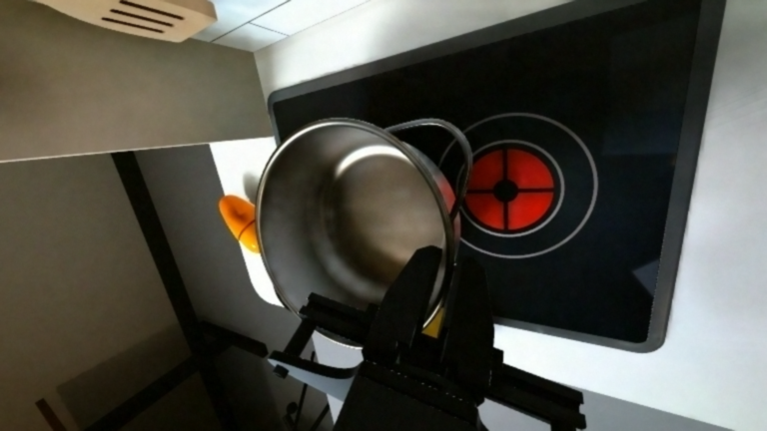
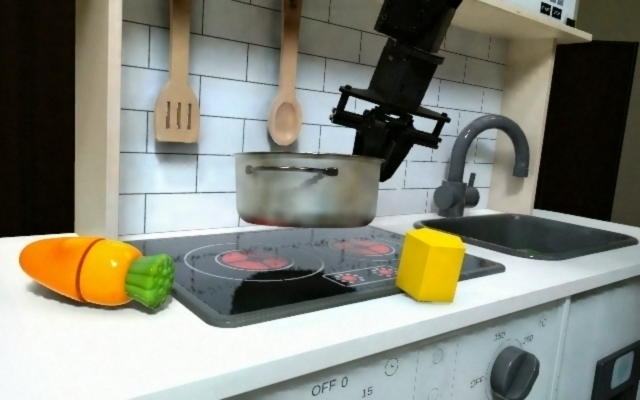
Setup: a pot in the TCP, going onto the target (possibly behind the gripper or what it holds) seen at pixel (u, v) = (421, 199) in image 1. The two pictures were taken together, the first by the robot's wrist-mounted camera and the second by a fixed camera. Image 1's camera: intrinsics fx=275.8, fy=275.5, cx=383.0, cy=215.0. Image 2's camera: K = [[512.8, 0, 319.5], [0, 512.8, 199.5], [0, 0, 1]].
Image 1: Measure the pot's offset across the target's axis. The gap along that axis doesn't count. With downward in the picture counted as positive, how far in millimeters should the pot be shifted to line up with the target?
-10.4 mm

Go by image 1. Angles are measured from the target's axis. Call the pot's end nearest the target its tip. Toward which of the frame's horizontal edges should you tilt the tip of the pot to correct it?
Toward the top edge

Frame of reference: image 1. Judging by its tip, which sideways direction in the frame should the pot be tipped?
Right

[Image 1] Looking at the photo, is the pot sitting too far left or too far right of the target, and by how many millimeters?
Too far left, 16.8 mm
